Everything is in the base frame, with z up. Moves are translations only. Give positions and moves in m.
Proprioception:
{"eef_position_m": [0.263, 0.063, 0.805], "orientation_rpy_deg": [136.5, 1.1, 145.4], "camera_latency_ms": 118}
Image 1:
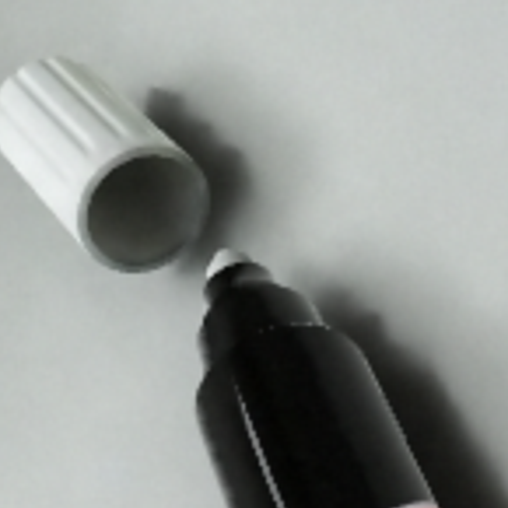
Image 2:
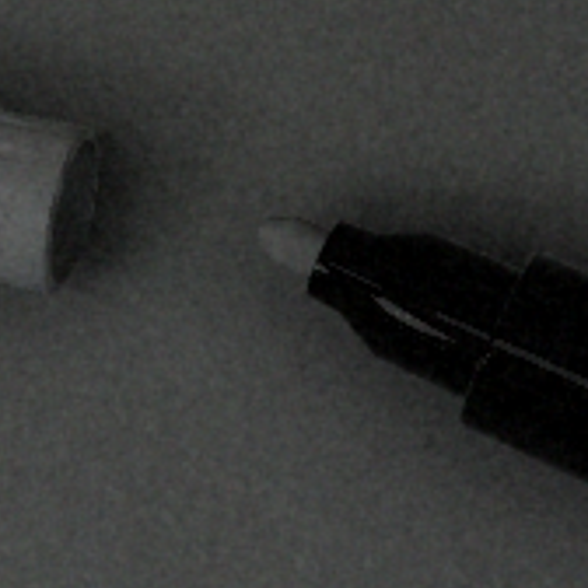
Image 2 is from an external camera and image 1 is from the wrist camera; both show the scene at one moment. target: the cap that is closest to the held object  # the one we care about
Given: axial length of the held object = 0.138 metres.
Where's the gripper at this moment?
[0.263, 0.063, 0.805]

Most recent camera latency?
118 ms
